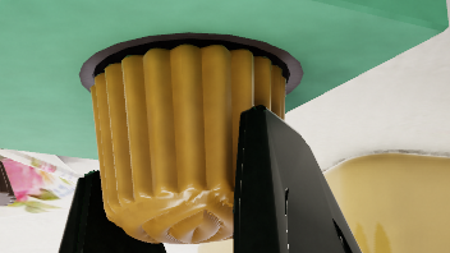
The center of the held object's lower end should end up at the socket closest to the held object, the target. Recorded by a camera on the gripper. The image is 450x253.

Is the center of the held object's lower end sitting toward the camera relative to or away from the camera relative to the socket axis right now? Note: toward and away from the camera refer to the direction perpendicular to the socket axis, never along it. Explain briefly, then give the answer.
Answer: Leading end at [188, 84], socket at [191, 78]
Gap along the axis ≈ 1.7 mm
Pushed straight in, it lands at [188, 73]
Its miss has a component of 5.0 px toward the camera
Scale that way ≈ 2.35 px/mm
Offset = 5.0 / 2.35 = 2.1 mm
Final answer: Toward
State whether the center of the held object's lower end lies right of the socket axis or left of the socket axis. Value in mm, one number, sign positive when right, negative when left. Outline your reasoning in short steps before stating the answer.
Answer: Leading end at [188, 84], socket at [191, 78]
Gap along the axis ≈ 1.7 mm
Pushed straight in, it lands at [188, 73]
Its miss has a component of 3.2 px left
Scale that way ≈ 6.79 px/mm
Offset = 3.2 / 6.79 = 0.5 mm
Final answer: -0.5
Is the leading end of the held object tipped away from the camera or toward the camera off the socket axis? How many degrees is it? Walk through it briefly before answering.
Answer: Leading end at [188, 84]
20 mm back along its center line: [194, 219]
If it were straight, that would be at [188, 220]
The difference has a component of 0.9 px toward the camera
At about 1.47 px/mm, that's 0.9 / 1.47 = 0.6 mm
Its back end leans asin(0.6 / 20) = 2° that way, so its leading end points away from the camera
Final answer: Away, 2 deg
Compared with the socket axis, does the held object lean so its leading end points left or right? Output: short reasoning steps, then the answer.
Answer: Leading end at [188, 84]
20 mm back along its center line: [194, 219]
If it were straight, that would be at [188, 220]
The difference has a component of 5.9 px right
At about 7.25 px/mm, that's 5.9 / 7.25 = 0.8 mm
Its back end leans asin(0.8 / 20) = 2° that way, so its leading end points left
Final answer: Left
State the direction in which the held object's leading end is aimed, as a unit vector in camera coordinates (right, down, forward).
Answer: [-0.07, -0.93, 0.37]
